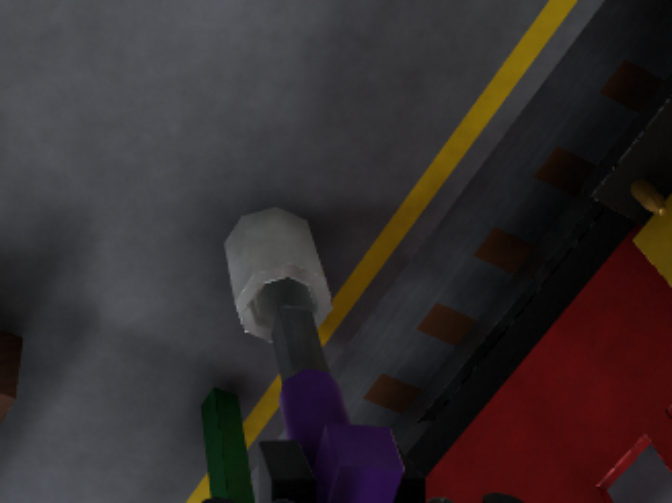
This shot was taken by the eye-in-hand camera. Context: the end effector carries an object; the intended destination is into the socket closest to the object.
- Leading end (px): (289, 315)
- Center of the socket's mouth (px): (284, 305)
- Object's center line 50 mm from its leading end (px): (335, 496)
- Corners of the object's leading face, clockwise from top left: (277, 301), (306, 304), (300, 328), (271, 325)
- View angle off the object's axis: 40.5 degrees
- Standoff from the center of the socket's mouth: 7 mm
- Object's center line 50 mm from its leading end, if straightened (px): (334, 495)
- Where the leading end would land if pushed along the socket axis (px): (284, 296)
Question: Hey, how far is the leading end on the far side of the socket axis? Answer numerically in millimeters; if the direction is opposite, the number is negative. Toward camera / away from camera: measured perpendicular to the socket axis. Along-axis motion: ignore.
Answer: -3
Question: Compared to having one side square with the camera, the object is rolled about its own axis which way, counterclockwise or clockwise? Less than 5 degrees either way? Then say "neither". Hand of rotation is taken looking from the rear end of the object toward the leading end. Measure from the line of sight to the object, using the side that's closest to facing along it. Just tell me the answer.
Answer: Clockwise
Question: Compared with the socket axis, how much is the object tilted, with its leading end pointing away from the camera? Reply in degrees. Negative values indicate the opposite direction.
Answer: -0.5
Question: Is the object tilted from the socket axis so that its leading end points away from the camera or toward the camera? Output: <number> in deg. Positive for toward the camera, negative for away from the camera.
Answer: +0.5
